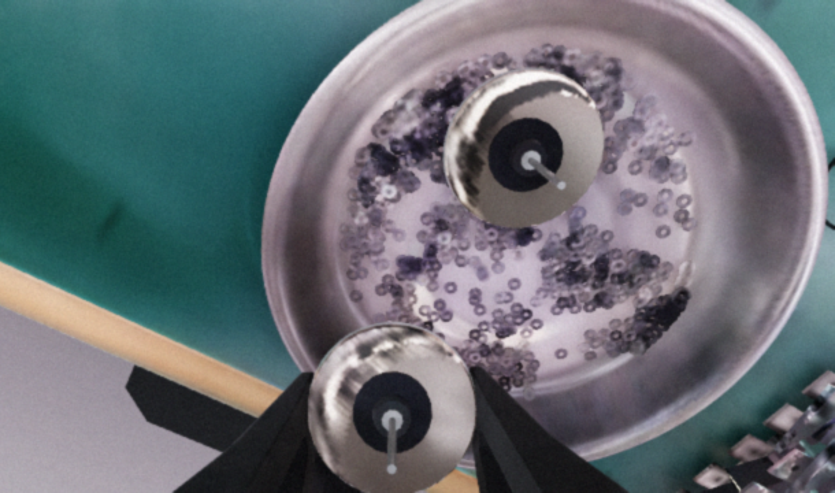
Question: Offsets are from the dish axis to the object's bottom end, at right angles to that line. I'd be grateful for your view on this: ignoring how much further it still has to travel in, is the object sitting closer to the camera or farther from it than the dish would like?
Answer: farther
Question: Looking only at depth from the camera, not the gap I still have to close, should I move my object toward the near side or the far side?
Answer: Toward the near side.
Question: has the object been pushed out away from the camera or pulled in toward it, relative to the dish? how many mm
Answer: pushed out away from the camera, 17.0 mm
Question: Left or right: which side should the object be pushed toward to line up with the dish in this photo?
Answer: right
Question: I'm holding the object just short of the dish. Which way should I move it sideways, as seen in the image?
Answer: Right.
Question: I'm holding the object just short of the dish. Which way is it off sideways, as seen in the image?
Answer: Left.
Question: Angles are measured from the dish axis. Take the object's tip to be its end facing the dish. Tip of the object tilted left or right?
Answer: Left
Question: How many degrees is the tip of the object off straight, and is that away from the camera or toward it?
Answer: 24.9°, away from the camera
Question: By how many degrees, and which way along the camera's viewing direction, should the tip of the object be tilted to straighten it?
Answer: 24.9° toward the camera
